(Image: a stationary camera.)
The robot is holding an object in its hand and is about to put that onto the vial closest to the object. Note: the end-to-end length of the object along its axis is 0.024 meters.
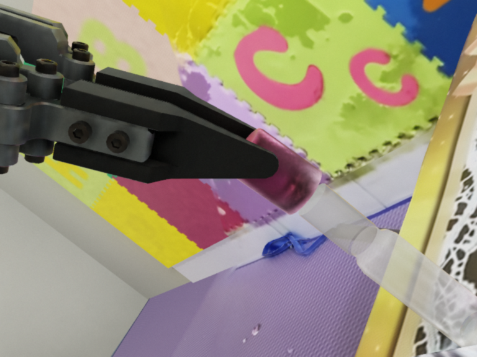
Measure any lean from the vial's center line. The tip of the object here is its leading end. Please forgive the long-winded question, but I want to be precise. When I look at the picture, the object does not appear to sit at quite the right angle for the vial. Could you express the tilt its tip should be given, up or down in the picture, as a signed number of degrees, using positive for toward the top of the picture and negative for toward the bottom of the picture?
-3°
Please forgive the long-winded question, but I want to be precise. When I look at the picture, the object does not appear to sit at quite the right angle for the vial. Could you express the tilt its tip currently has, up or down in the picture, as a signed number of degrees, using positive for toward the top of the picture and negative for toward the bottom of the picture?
+3°
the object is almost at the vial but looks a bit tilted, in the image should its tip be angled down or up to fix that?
its tip should be angled down.
